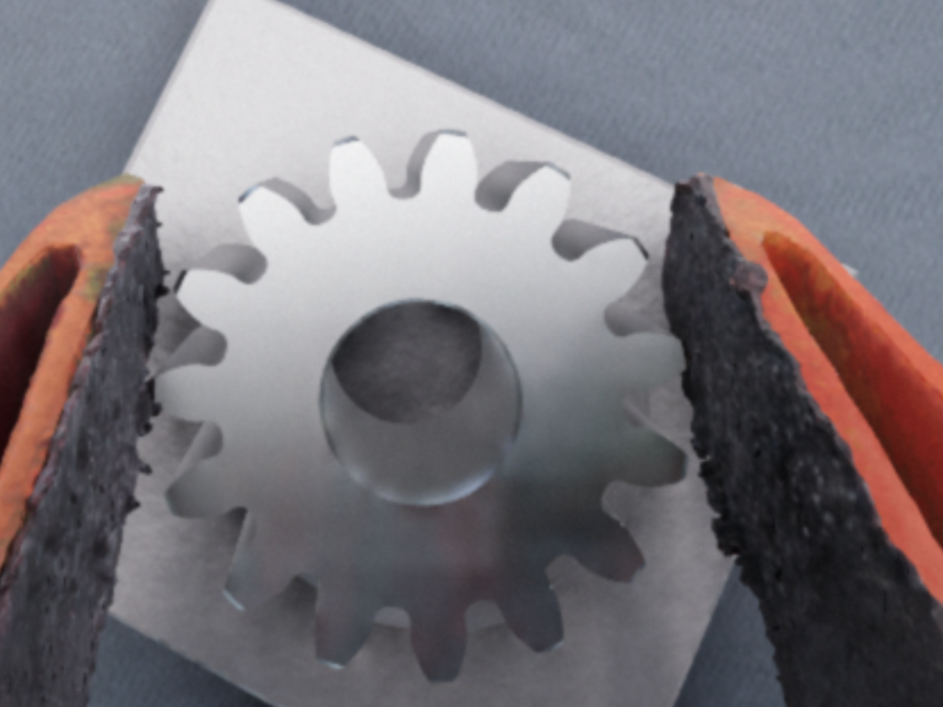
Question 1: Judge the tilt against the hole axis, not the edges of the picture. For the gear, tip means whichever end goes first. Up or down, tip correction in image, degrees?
Down 4°

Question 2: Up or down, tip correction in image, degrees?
Down 4°

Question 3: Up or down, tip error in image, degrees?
Up 4°

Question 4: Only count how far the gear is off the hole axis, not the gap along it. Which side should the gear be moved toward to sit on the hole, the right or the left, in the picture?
right

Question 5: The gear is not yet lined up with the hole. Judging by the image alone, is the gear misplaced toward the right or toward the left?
Toward the left

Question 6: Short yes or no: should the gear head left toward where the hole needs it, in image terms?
No

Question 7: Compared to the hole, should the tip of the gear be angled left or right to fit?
Right.

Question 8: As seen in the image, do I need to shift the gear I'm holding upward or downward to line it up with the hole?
downward

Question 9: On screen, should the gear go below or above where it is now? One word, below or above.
below
